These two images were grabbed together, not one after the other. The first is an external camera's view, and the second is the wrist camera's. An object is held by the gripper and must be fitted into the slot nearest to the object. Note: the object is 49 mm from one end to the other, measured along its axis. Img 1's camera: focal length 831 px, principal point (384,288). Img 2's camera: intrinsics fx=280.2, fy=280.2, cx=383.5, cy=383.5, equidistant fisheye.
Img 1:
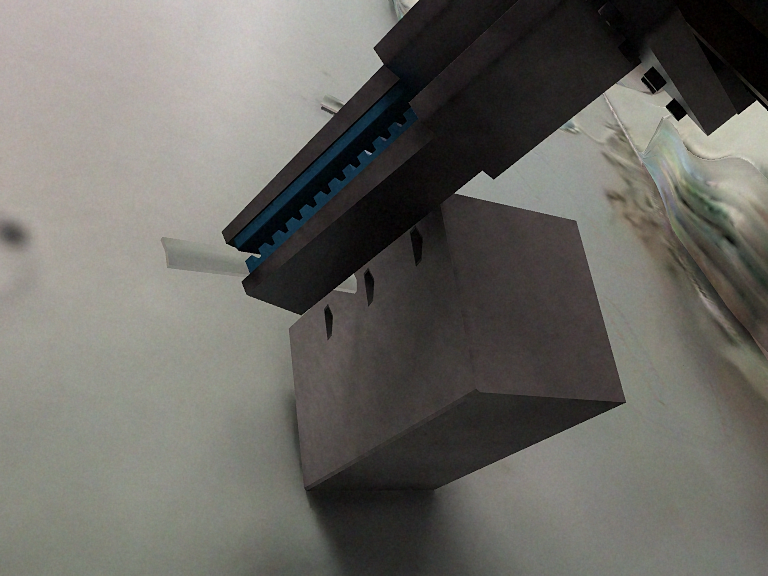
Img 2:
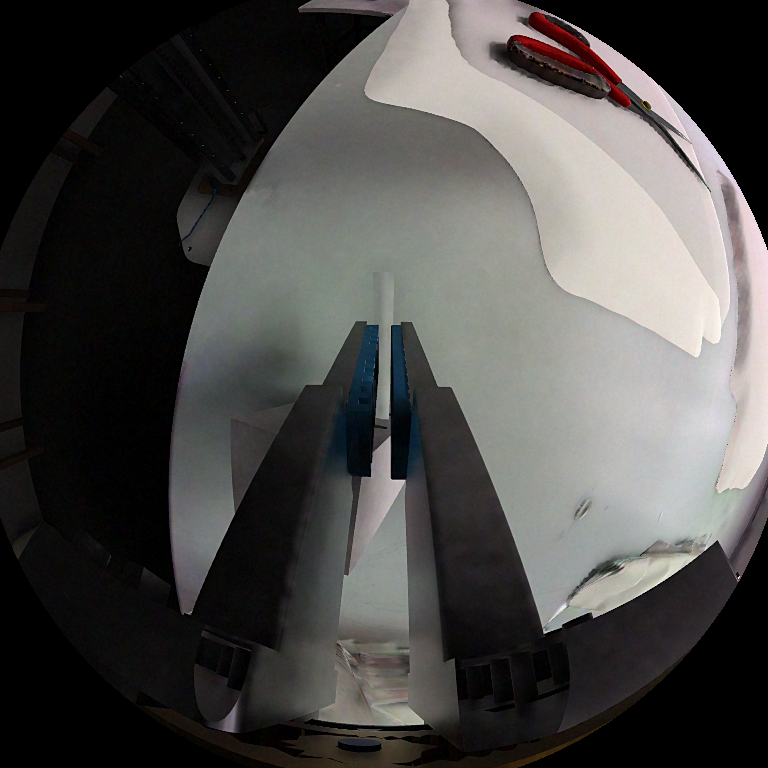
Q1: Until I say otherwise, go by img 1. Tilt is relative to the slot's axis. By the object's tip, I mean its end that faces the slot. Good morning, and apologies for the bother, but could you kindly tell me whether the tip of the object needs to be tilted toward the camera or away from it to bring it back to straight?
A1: Toward

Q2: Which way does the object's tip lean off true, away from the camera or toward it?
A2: Away

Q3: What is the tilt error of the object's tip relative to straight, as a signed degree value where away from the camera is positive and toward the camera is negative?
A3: +12°

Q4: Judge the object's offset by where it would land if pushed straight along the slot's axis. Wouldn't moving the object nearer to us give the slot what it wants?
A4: Yes
